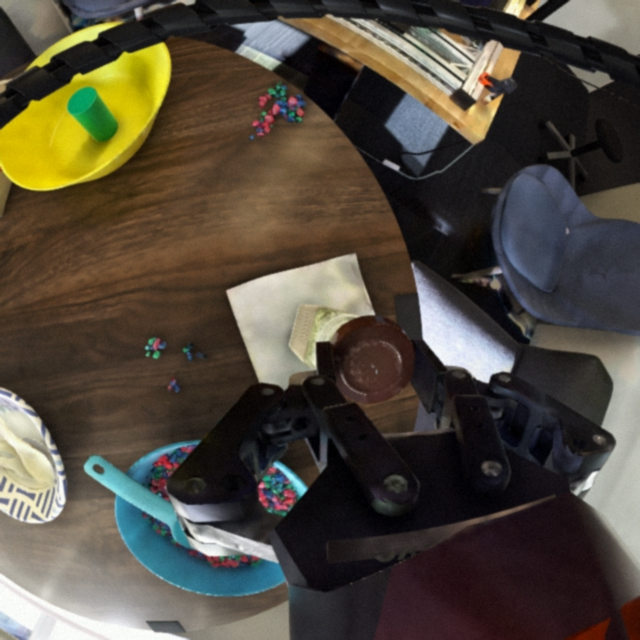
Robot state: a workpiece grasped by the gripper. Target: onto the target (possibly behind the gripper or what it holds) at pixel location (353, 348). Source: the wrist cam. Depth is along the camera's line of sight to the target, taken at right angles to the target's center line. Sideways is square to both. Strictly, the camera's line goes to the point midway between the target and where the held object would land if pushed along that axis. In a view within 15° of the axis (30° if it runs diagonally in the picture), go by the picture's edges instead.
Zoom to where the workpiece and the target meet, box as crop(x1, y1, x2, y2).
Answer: crop(300, 280, 460, 440)
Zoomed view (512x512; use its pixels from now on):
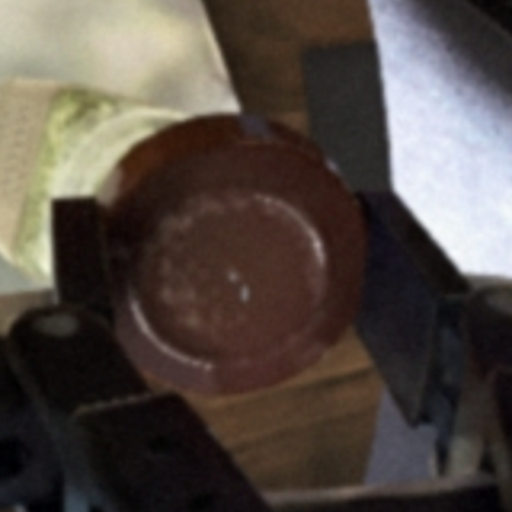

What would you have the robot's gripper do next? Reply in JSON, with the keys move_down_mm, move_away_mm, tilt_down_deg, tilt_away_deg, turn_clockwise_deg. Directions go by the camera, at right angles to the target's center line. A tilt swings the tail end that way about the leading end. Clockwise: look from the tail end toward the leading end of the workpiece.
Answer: {"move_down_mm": -0.1, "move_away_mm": -0.2, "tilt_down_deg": -19, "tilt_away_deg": 4, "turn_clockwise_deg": 0}

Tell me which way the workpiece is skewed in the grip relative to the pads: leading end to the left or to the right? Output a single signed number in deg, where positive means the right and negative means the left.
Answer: 2

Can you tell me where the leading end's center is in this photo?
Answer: (220, 242)

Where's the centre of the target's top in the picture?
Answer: (169, 218)

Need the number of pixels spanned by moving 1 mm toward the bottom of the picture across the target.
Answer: 5.4

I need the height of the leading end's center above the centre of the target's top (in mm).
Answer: 26 mm

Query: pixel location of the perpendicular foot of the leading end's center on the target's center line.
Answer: (220, 241)

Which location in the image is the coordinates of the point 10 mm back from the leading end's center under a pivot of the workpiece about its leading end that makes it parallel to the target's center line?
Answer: (244, 253)

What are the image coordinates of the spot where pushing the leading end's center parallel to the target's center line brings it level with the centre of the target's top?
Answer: (170, 219)
